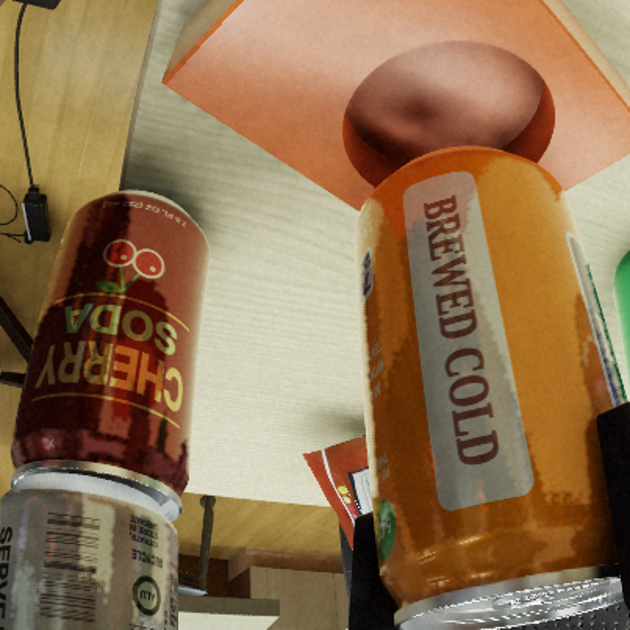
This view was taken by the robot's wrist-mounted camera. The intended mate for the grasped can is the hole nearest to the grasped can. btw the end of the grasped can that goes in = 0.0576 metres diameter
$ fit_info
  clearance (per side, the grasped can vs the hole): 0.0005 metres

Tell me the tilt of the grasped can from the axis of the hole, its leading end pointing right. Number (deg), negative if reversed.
-1

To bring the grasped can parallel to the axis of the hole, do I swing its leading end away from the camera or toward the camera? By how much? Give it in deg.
away, 1°

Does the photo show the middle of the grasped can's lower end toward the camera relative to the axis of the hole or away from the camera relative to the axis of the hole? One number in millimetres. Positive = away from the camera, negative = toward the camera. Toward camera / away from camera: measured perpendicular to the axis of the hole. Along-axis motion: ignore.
+13.6

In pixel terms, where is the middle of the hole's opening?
(450, 131)

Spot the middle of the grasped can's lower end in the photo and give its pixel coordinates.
(459, 207)

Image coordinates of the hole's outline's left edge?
(345, 149)

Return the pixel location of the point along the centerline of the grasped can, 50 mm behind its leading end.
(487, 368)

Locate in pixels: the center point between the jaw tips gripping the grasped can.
(505, 466)

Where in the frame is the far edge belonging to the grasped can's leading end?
(467, 259)

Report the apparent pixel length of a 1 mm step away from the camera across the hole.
2.8

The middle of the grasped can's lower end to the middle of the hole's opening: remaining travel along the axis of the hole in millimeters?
16.4 mm

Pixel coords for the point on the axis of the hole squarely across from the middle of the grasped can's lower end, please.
(456, 171)

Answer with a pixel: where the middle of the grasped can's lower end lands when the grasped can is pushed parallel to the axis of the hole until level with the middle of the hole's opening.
(452, 166)

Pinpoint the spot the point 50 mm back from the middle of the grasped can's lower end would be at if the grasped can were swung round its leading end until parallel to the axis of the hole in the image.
(484, 366)
